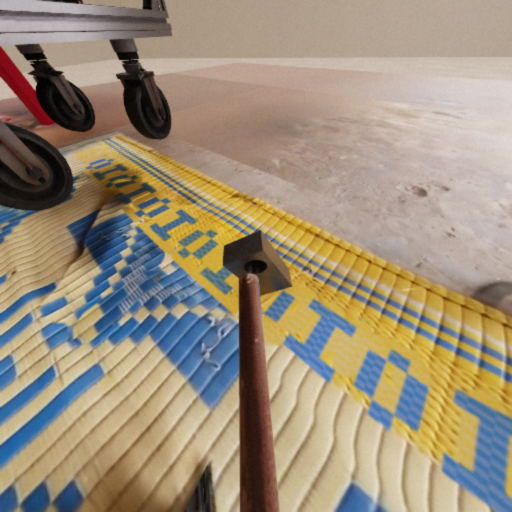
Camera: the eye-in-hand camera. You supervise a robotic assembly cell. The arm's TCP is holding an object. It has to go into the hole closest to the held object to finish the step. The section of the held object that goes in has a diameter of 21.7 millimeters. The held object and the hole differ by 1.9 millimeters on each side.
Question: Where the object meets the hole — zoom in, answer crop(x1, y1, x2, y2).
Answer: crop(190, 240, 330, 380)
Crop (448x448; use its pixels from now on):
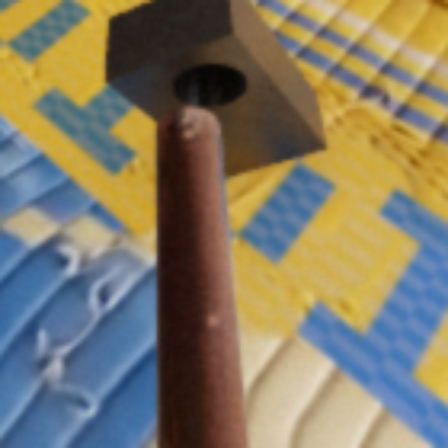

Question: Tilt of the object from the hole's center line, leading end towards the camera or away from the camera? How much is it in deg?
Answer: 2° away

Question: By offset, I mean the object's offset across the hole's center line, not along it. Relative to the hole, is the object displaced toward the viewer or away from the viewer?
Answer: Away from the viewer

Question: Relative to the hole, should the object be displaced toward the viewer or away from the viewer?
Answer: Toward the viewer

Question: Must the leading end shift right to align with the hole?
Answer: yes

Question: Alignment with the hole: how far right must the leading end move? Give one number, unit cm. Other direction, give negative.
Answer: 0.82
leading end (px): (187, 123)
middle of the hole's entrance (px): (209, 86)
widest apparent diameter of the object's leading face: 62 px
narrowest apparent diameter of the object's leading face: 33 px
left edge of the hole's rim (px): (171, 88)
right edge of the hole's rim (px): (247, 84)
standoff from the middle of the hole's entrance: 0.92 cm
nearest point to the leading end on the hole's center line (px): (211, 109)
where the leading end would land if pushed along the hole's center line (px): (186, 101)
